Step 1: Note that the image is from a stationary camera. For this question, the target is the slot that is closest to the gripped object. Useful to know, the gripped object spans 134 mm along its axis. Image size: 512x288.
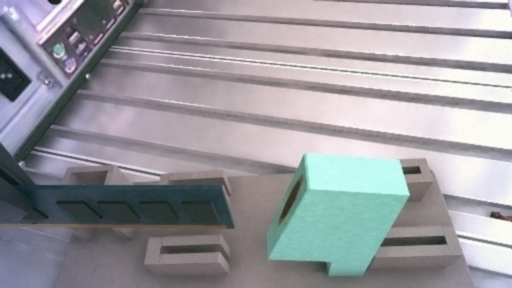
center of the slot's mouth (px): (289, 203)
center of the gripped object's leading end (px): (229, 209)
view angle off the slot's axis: 77°
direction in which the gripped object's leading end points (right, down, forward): [1.00, -0.02, -0.08]
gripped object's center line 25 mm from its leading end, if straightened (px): (147, 204)
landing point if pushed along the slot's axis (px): (293, 212)
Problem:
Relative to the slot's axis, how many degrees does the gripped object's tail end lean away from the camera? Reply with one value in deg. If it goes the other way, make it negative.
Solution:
12
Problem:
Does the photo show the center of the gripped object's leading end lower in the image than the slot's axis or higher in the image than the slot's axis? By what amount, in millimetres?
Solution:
2.9 mm lower
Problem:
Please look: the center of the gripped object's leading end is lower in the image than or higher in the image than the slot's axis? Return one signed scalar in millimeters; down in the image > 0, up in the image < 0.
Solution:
2.9
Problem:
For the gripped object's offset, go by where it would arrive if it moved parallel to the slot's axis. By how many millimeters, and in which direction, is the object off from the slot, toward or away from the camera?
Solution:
6.6 mm toward the camera
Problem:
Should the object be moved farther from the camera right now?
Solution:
Yes
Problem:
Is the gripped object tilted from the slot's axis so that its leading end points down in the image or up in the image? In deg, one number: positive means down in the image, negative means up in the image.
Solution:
-3
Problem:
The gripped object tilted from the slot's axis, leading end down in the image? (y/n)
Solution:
no
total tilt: 12°
